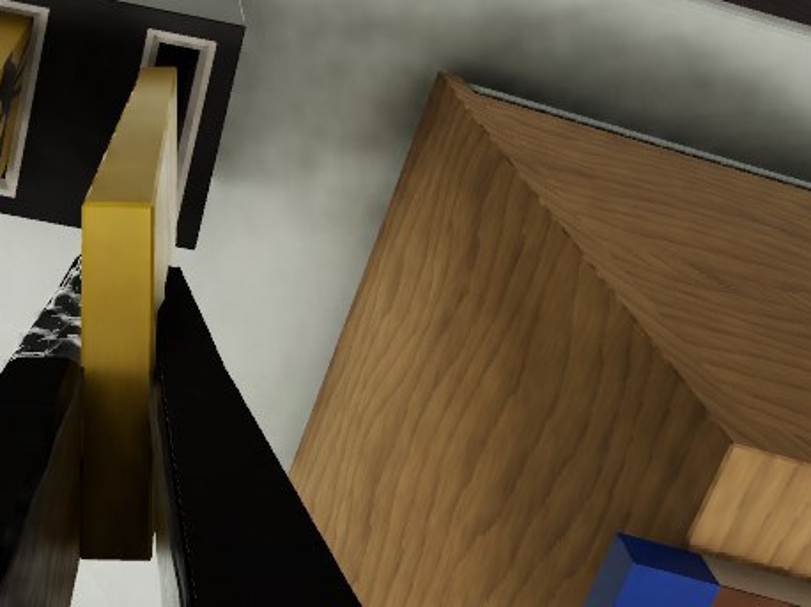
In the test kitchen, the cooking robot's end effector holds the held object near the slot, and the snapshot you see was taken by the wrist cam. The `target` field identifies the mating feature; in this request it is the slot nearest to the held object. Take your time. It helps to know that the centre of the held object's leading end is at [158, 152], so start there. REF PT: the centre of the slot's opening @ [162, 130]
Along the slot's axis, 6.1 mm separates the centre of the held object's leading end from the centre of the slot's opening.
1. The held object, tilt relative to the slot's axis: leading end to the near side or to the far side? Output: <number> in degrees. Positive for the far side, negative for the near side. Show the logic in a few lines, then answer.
Leading end at [158, 152]
50 mm back along its center line: [143, 236]
If it were straight, that would be at [147, 304]
The difference has a component of 63.8 px to the near side
At about 6.39 px/mm, that's 63.8 / 6.39 = 10.0 mm
Its rear end leans asin(10.0 / 50) = 12° that way, so its leading end points to the far side
Answer: 12
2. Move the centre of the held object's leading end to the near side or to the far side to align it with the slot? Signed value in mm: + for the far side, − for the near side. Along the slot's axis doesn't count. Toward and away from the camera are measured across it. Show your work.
Leading end at [158, 152], slot at [162, 130]
Gap along the axis ≈ 6.1 mm
Pushed straight in, it lands at [159, 139]
Its miss has a component of 9.1 px to the far side
Scale that way ≈ 4.6 px/mm
Offset = 9.1 / 4.6 = 2.0 mm
Answer: -2.0
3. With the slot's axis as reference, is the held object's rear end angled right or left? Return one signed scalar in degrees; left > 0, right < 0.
1
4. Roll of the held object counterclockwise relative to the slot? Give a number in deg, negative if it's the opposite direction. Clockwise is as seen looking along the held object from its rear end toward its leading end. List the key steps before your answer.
Across its leading end, its midline runs from [141, 152] to [176, 152]
Matched to the slot, that would run from [141, 149] to [176, 156]
So it's rolled about 11° counterclockwise
Answer: 11
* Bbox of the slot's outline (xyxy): [119, 38, 206, 219]
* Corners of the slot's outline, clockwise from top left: [155, 38], [206, 48], [169, 219], [119, 209]
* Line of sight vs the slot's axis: 24°
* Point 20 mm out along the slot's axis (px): [159, 175]
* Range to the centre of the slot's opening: 18.8 cm
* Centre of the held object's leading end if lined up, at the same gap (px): [161, 143]
